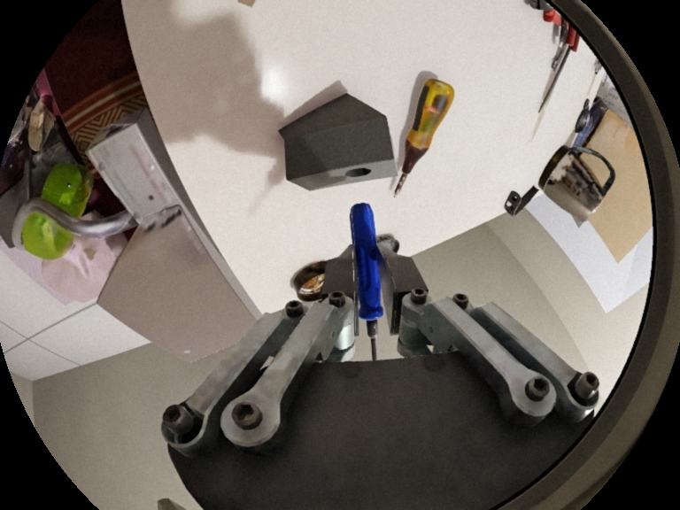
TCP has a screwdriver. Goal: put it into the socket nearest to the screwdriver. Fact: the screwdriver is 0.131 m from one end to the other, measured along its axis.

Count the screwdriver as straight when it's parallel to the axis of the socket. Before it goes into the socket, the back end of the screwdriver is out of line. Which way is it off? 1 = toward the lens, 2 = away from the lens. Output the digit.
1
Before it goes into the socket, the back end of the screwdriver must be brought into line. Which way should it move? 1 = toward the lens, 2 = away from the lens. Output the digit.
2
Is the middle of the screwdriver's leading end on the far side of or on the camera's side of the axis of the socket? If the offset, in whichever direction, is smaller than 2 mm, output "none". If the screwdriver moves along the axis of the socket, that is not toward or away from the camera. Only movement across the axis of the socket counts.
none
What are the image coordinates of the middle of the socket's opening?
(357, 172)
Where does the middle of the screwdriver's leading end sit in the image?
(360, 204)
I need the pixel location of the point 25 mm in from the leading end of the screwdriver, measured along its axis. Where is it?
(364, 246)
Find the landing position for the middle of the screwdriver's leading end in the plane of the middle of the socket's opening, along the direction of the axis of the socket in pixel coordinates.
(356, 173)
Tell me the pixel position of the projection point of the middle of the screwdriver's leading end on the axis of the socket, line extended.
(361, 204)
